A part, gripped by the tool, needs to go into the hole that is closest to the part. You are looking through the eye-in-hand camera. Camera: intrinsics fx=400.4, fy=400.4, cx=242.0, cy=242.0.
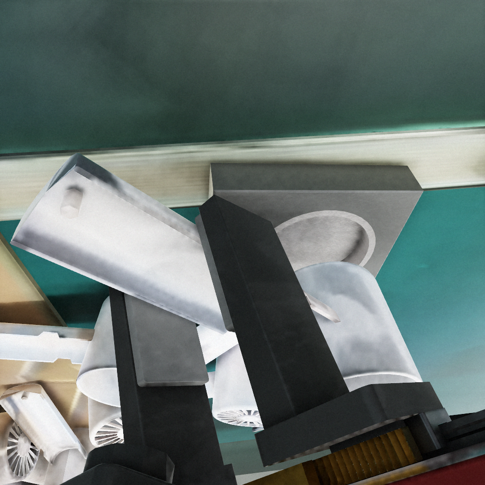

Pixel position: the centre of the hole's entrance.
(314, 255)

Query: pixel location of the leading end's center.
(319, 296)

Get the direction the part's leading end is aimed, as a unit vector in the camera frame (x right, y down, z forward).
[-0.12, -0.72, 0.68]

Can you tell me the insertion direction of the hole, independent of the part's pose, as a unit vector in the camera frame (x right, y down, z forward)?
[-0.12, -0.73, 0.67]

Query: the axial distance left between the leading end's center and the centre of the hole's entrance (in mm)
28.1 mm

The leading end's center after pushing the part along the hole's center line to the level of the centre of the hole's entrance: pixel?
(306, 253)

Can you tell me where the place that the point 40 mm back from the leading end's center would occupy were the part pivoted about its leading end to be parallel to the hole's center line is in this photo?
(342, 373)

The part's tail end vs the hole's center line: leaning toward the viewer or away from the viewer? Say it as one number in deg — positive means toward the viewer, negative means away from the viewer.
+1

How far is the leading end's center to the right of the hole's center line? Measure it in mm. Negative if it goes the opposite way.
-3.4

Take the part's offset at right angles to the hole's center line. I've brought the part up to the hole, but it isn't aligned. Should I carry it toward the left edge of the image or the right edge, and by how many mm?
The right edge, 3.4 mm

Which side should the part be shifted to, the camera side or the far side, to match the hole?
The far side, 3.6 mm.
